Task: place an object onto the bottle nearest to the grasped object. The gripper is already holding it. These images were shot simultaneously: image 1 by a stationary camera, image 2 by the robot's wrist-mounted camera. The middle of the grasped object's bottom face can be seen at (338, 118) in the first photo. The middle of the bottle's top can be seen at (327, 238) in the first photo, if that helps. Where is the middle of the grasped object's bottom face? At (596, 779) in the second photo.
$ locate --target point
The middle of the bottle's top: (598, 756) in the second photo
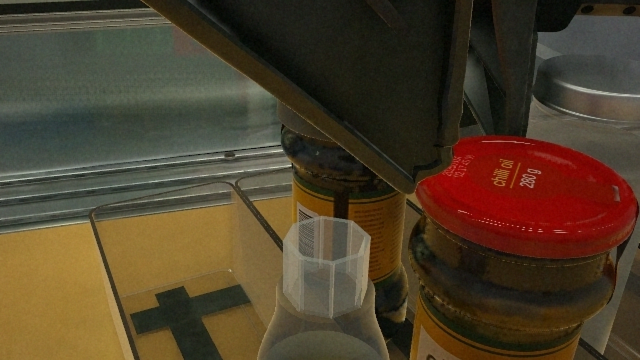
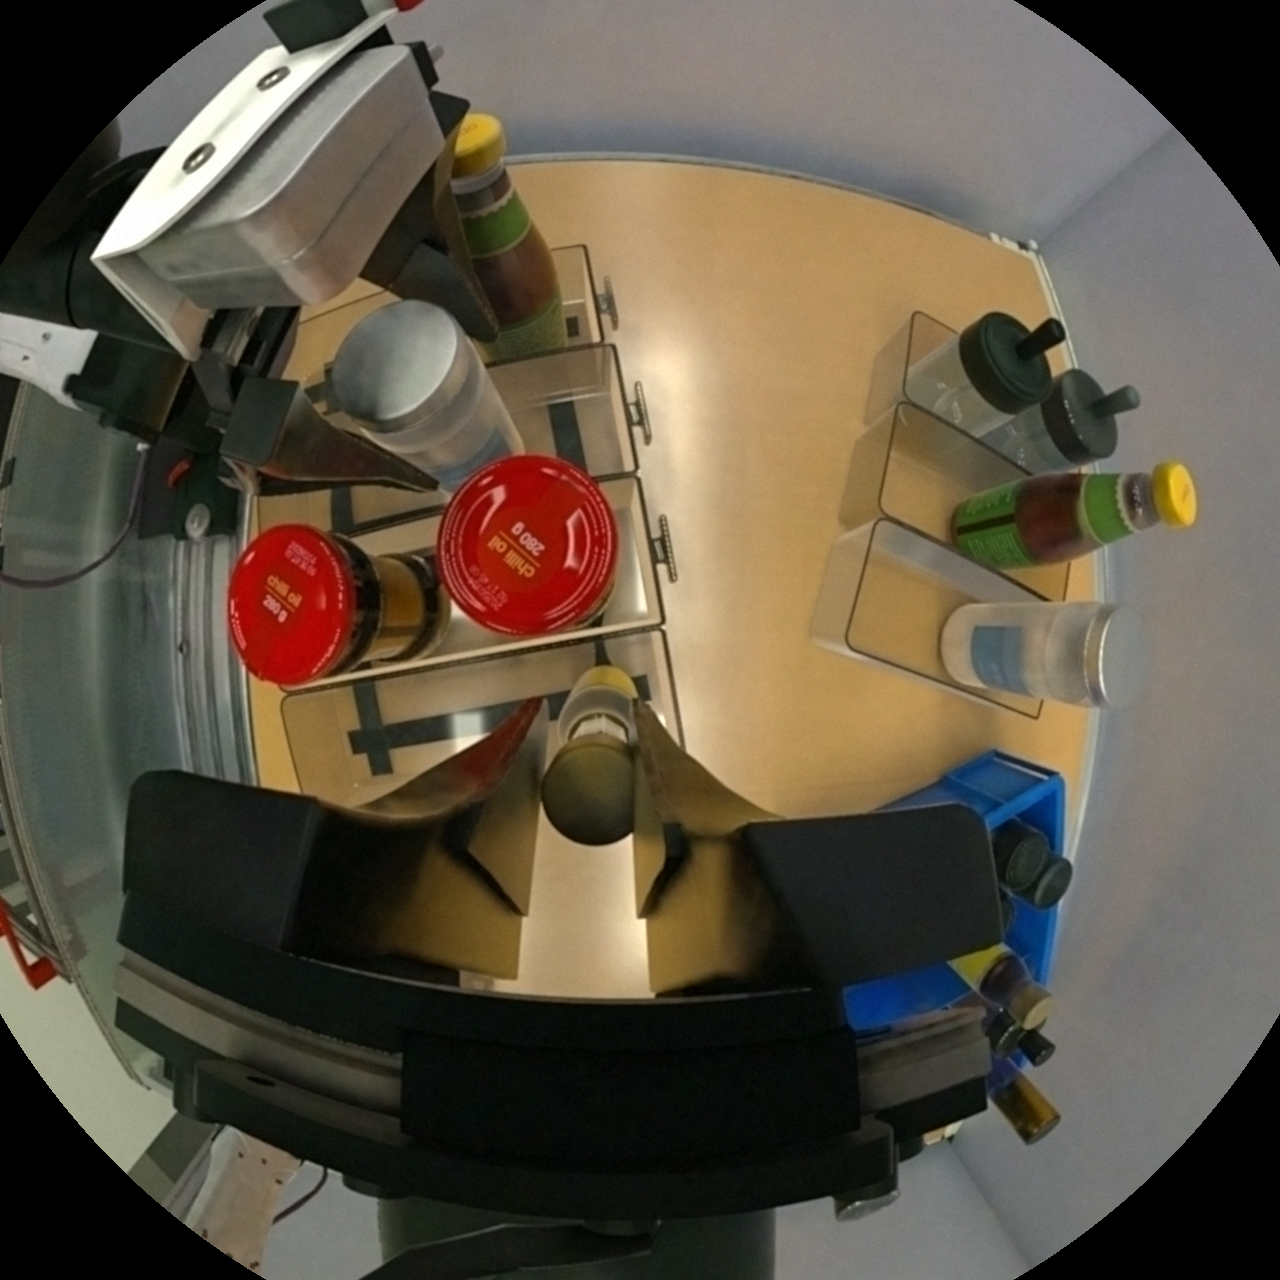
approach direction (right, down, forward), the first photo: [-0.02, 0.88, 0.47]
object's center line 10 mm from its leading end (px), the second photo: (595, 788)
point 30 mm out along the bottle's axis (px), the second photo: (595, 783)
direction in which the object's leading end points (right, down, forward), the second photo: [-0.05, 0.03, 1.00]
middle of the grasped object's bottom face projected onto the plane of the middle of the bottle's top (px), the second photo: (599, 751)
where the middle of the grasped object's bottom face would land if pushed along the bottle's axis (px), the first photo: (334, 238)
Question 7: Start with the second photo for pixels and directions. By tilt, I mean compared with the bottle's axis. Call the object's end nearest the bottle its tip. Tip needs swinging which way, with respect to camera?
Toward the camera.
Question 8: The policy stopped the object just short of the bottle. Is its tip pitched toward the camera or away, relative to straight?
Its tip is pitched away from the camera.
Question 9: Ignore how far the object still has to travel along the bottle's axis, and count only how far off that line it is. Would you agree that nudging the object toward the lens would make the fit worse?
Yes
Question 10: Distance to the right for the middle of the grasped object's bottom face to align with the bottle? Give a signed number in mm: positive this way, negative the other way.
0
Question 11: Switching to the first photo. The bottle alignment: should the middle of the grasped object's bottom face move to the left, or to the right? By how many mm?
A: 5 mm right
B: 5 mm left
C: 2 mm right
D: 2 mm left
D
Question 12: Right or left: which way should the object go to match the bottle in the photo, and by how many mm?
Left, 2 mm
